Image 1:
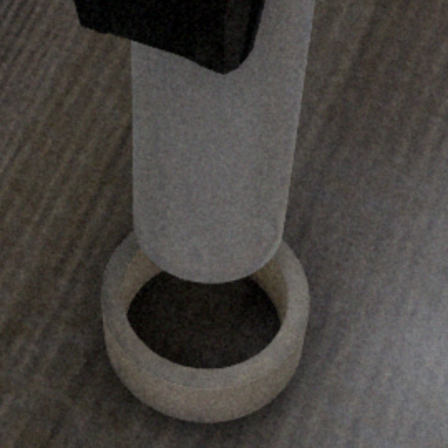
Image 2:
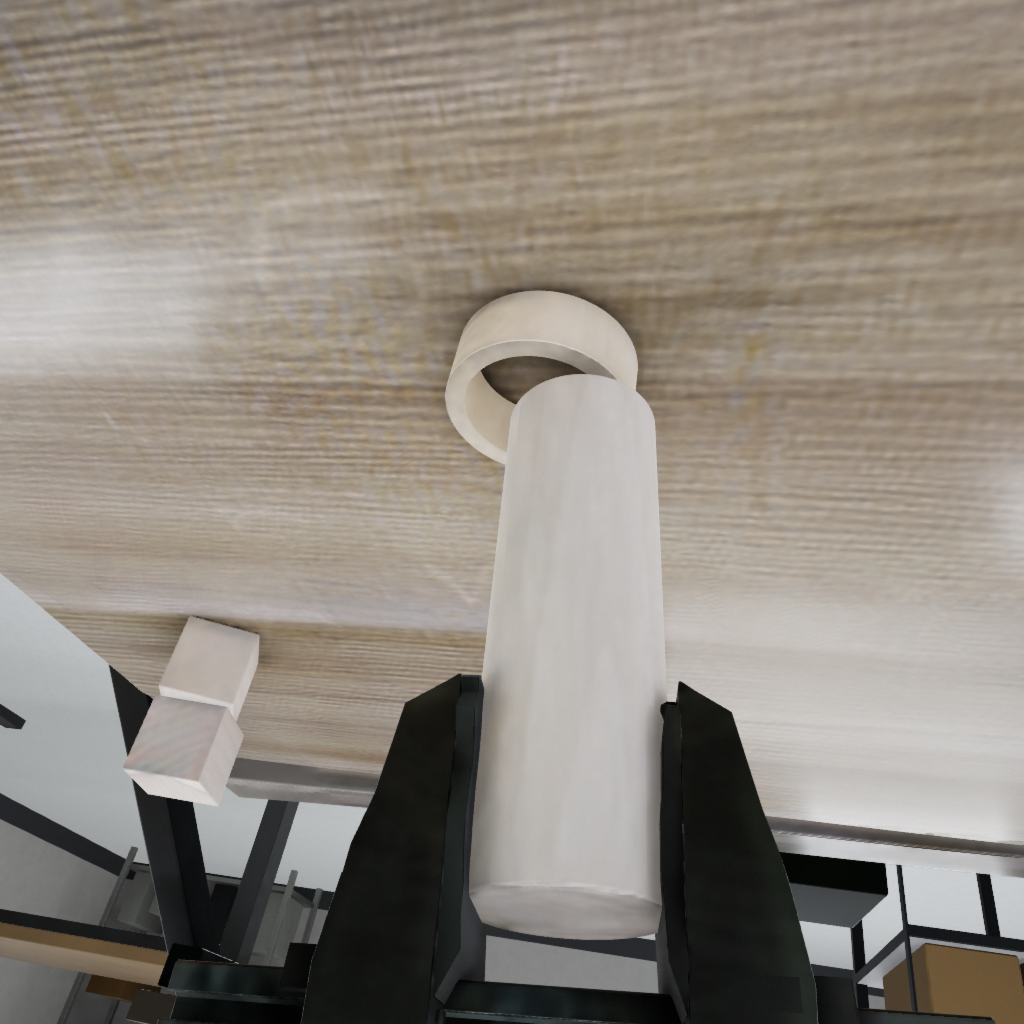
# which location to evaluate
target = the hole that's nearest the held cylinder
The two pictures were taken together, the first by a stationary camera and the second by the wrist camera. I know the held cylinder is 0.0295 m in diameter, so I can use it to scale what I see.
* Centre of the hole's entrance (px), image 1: (204,293)
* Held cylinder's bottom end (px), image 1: (207,223)
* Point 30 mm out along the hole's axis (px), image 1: (208,210)
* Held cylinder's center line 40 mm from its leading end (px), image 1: (216,83)
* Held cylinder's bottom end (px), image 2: (582,427)
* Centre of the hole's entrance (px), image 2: (537,413)
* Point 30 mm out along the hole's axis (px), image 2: (515,524)
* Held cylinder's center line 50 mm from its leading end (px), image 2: (574,641)
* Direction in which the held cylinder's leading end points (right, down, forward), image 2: [0.08, -0.78, 0.62]
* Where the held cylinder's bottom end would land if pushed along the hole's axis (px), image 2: (586,401)
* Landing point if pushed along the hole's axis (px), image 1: (206,243)
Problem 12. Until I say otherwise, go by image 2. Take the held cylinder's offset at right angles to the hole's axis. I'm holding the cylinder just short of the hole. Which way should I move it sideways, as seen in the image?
Left.
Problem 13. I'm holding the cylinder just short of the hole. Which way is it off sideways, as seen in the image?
Right.
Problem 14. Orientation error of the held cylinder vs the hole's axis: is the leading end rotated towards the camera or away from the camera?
Away
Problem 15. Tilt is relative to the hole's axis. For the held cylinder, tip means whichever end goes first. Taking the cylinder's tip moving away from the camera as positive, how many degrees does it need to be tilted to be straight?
-2°
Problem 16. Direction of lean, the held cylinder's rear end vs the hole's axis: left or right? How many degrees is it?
Right, 5 deg
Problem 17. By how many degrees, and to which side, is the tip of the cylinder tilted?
5° to the left
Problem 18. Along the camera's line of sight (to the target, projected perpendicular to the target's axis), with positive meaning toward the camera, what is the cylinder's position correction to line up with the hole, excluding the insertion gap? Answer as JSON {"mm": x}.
{"mm": -6.3}
